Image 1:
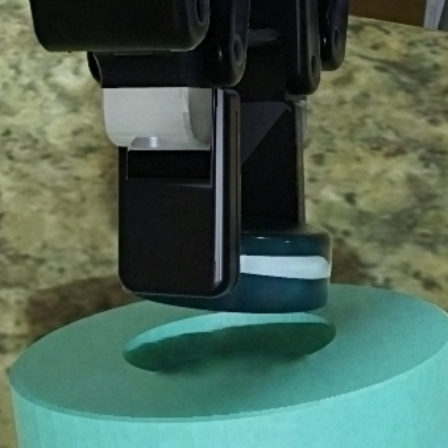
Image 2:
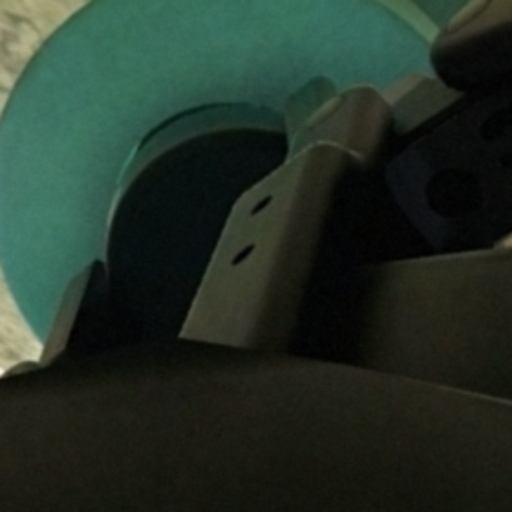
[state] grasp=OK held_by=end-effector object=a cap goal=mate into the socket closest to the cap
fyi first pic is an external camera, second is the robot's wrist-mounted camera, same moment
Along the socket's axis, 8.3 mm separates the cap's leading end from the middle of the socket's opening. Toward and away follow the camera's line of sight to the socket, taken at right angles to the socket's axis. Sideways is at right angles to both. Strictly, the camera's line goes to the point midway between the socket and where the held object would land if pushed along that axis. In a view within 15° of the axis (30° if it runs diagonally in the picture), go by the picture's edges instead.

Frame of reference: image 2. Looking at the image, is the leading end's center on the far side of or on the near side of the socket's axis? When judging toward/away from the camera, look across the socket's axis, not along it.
Near side
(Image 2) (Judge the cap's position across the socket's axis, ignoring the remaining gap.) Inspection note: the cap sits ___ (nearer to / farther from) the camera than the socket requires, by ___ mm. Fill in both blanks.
Nearer to, 2.9 mm
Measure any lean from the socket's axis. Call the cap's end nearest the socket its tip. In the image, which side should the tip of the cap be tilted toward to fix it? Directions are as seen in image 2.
Right
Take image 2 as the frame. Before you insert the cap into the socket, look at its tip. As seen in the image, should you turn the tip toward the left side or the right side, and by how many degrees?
The right side, 11.3 degrees
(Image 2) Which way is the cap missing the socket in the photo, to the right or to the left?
It's missing it to the right.
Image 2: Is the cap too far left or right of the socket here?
right
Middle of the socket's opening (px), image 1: [228, 340]
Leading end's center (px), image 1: [224, 295]
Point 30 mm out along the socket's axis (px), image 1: [210, 189]
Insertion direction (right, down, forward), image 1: [0.13, 0.99, 0.11]
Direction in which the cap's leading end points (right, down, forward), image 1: [-0.06, 1.00, 0.03]
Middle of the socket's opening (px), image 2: [234, 224]
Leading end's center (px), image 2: [237, 229]
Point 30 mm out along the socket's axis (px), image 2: [202, 298]
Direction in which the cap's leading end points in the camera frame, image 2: [-0.02, -0.35, 0.94]
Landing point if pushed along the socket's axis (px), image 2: [244, 211]
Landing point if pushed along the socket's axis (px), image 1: [229, 335]
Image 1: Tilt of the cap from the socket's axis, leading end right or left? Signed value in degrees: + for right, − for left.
-10.7
